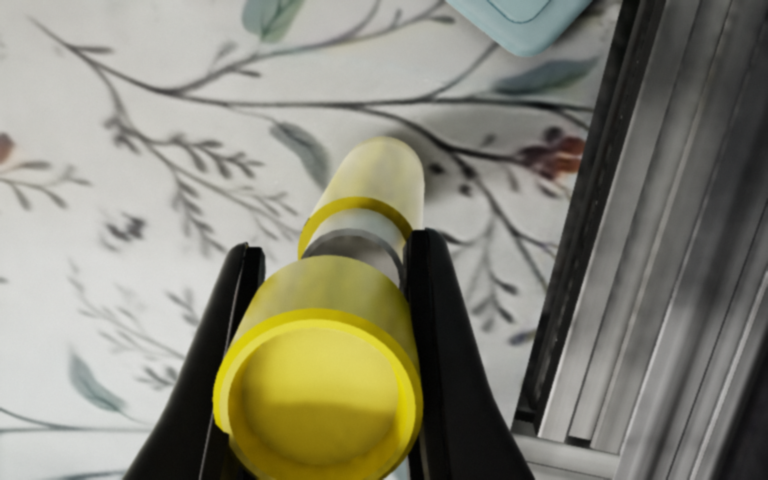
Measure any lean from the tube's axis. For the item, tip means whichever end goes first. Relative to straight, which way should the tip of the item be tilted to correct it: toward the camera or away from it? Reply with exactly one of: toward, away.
toward
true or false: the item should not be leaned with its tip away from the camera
true
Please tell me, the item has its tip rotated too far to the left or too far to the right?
Too far to the left.
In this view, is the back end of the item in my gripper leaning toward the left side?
No
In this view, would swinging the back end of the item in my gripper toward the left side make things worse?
No
